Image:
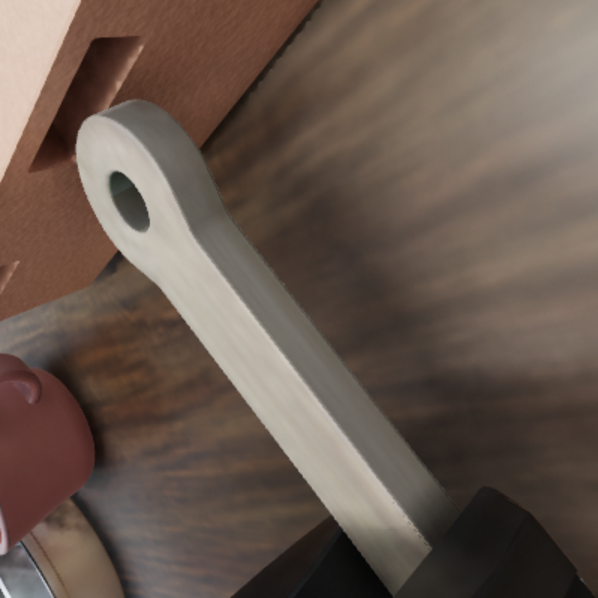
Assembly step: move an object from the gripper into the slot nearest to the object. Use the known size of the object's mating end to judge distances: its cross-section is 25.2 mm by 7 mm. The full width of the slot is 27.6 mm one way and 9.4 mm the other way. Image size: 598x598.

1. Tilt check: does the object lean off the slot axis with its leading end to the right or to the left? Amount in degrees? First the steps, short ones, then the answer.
Leading end at x=95, y=127
50 mm back along its center line: x=308, y=404
If it were straight, that would be at x=285, y=420
The difference has a component of 27.9 px to the right
At about 7.38 px/mm, that's 27.9 / 7.38 = 3.8 mm
Its tail end leans asin(3.8 / 50) = 4° that way, so its leading end points to the left
Answer: 4° left
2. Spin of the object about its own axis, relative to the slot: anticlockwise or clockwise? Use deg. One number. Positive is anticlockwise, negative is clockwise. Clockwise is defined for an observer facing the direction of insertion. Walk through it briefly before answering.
Across its leading end, its midline runs from x=75, y=135 to x=114, y=118
Matched to the slot, that would run from x=76, y=131 to x=113, y=122
So it's rolled about 15° anticlockwise
Answer: 15
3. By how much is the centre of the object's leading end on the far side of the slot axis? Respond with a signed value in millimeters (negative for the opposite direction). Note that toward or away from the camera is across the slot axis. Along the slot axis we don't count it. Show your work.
Leading end at x=95, y=127, slot at x=83, y=110
Gap along the axis ≈ 1.9 mm
Pushed straight in, it lands at x=88, y=117
Its miss has a component of 8.6 px further from the camera
Scale that way ≈ 3.42 px/mm
Offset = 8.6 / 3.42 = 2.5 mm
Answer: 2.5
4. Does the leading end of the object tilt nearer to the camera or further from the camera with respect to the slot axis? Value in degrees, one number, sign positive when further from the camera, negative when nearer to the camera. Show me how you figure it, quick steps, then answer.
Leading end at x=95, y=127
50 mm back along its center line: x=308, y=404
If it were straight, that would be at x=285, y=420
The difference has a component of 0.7 px further from the camera
At about 0.86 px/mm, that's 0.7 / 0.86 = 0.8 mm
Its tail end leans asin(0.8 / 50) = 1° that way, so its leading end points nearer to the camera
Answer: -1
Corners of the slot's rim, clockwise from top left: x=93, y=37, x=150, y=35, x=76, y=163, x=26, y=173
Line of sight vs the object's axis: 65°
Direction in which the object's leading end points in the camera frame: [-0.60, -0.79, 0.12]
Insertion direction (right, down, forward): [-0.54, -0.83, 0.14]
